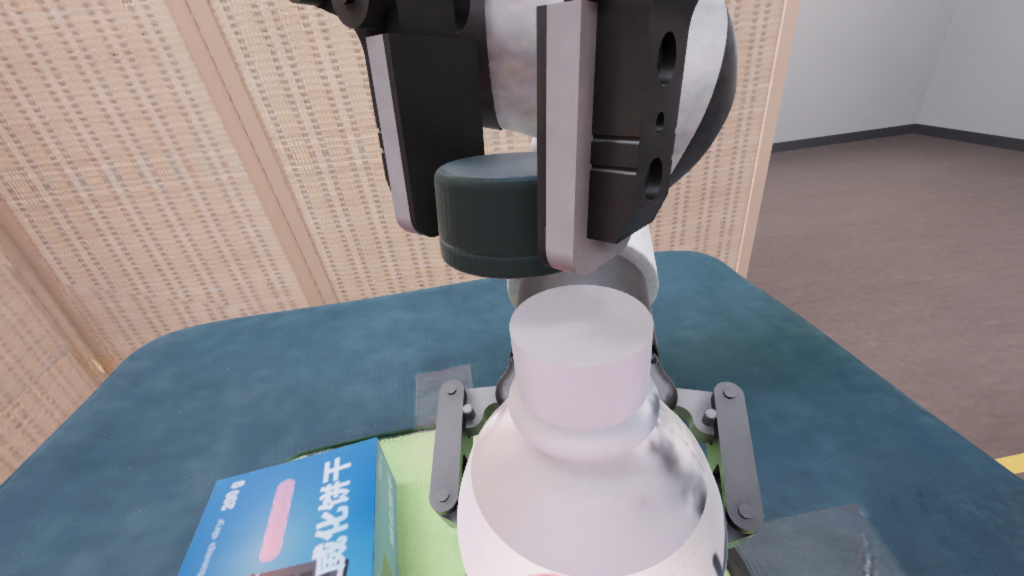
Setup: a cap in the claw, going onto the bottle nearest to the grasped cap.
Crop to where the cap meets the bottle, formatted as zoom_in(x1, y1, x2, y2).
zoom_in(360, 150, 720, 510)
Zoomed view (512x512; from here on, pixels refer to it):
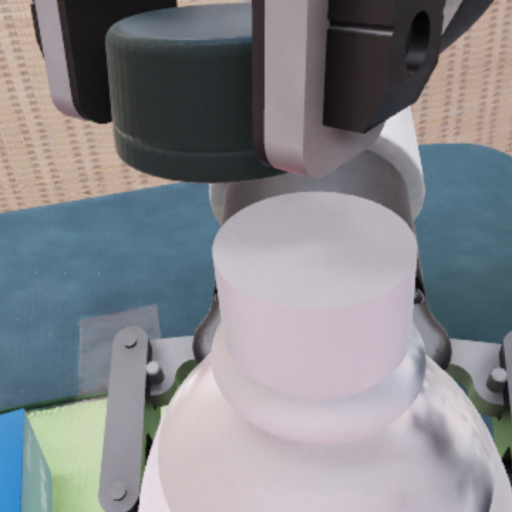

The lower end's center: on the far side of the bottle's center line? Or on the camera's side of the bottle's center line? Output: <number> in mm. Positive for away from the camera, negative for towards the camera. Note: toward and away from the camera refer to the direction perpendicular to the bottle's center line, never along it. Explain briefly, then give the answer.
Lower end at (223, 140), bottle at (312, 241)
Gap along the axis ≈ 9.3 mm
Pushed straight on, it lands at (229, 195)
Its miss has a component of 50.8 px away from the camera
Scale that way ≈ 3.63 px/mm
Offset = 50.8 / 3.63 = 14.0 mm
Final answer: 14.0

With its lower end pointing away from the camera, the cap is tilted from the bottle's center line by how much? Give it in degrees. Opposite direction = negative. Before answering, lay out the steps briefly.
Lower end at (223, 140)
10 mm back along its center line: (220, 74)
If it were straight, that would be at (216, 75)
The difference has a component of 1.6 px away from the camera
At about 2.31 px/mm, that's 1.6 / 2.31 = 0.7 mm
Its back end leans asin(0.7 / 10) = 4° that way, so its lower end points towards the camera
Final answer: -4

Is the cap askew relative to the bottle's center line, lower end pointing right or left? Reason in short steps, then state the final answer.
Lower end at (223, 140)
10 mm back along its center line: (220, 74)
If it were straight, that would be at (216, 75)
The difference has a component of 3.3 px right
At about 7.1 px/mm, that's 3.3 / 7.1 = 0.5 mm
Its back end leans asin(0.5 / 10) = 3° that way, so its lower end points left
Final answer: Left
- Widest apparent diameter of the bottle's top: 205 px
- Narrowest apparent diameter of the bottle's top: 115 px
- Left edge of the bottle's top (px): (211, 247)
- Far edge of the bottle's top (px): (303, 191)
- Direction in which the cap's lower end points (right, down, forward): [0.05, 0.90, 0.43]
